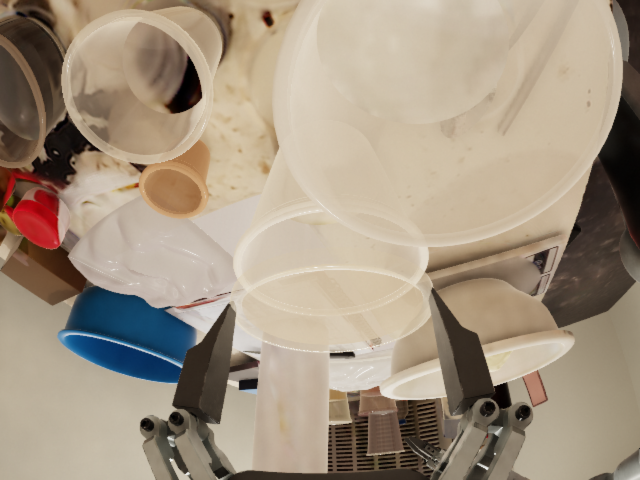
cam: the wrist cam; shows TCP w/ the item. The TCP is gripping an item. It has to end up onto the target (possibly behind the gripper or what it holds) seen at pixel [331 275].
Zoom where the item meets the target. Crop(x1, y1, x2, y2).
crop(190, 90, 540, 440)
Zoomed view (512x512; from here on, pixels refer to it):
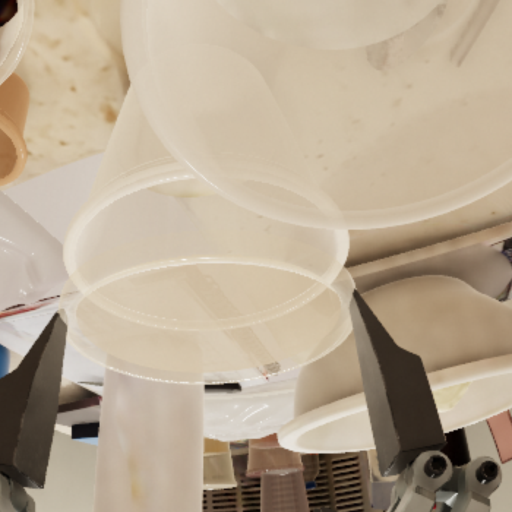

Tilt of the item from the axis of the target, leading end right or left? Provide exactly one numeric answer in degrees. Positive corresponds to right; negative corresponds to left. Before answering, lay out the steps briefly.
Leading end at [208, 319]
10 mm back along its center line: [209, 344]
If it were straight, that would be at [209, 344]
The difference has a component of 0.5 px left
At about 2.85 px/mm, that's 0.5 / 2.85 = 0.2 mm
Its rear end leans asin(0.2 / 10) = 1° that way, so its leading end points right
=> 1

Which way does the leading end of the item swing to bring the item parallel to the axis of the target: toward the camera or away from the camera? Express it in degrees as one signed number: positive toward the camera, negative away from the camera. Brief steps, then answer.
Leading end at [208, 319]
10 mm back along its center line: [209, 344]
If it were straight, that would be at [209, 344]
The difference has a component of 0.0 px away from the camera
At about 1.11 px/mm, that's 0.0 / 1.11 = 0.0 mm
Its rear end leans asin(0.0 / 10) = 0° that way
=> 0
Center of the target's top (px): [207, 271]
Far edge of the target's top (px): [210, 331]
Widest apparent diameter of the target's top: 286 px
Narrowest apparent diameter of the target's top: 162 px
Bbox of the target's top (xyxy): [63, 169, 349, 331]
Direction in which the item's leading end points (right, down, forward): [-0.01, -0.78, 0.63]
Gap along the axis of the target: 20.0 mm
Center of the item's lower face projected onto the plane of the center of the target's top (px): [206, 272]
